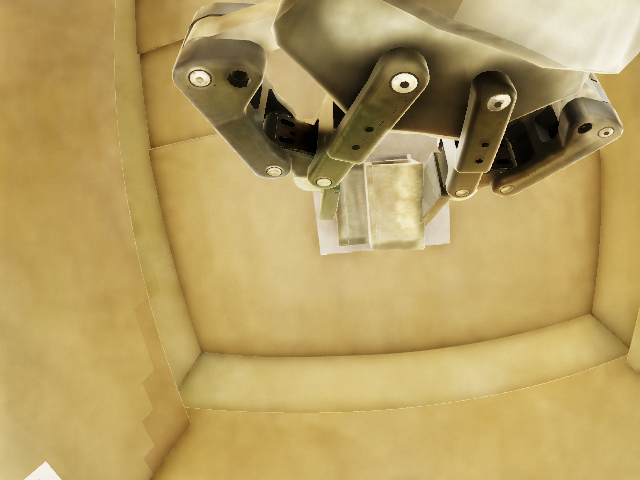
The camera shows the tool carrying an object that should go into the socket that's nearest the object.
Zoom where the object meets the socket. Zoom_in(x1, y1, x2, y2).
zoom_in(290, 110, 460, 280)
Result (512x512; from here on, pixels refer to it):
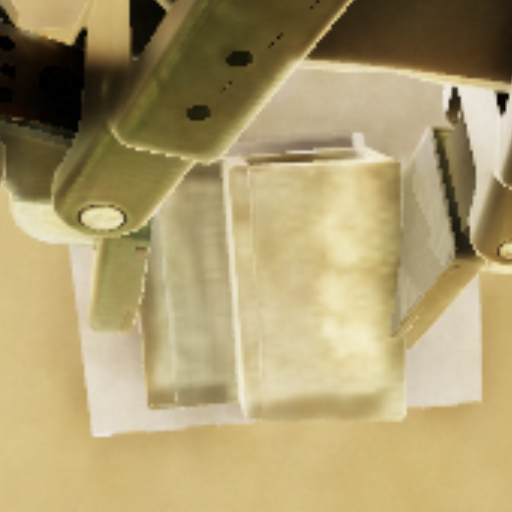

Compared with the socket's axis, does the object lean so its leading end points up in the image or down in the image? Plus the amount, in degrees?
4° up

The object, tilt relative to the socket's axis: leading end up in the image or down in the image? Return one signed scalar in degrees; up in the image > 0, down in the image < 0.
4

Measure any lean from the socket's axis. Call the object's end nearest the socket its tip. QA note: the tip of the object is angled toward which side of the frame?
Left

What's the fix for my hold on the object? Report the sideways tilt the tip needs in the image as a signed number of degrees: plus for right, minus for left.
5°

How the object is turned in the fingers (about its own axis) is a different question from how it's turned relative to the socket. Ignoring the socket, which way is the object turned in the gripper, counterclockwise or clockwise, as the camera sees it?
It's turned counterclockwise in the gripper.

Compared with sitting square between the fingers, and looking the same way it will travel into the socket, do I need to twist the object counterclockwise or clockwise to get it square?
clockwise

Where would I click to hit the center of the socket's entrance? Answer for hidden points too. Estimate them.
(260, 256)

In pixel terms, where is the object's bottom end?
(256, 277)

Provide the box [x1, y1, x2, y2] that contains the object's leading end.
[122, 145, 374, 405]

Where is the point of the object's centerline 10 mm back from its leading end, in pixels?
(265, 292)

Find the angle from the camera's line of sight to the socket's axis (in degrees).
10

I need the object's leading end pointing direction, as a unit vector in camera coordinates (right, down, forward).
[0.00, -0.35, 0.94]

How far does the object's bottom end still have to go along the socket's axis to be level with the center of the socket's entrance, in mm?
Hard to tell when looking along the axis: probably 2 to 22 mm. A look from the side would settle it.

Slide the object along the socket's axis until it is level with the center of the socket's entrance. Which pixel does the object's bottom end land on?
(249, 260)

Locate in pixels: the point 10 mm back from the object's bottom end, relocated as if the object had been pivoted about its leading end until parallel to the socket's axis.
(260, 288)
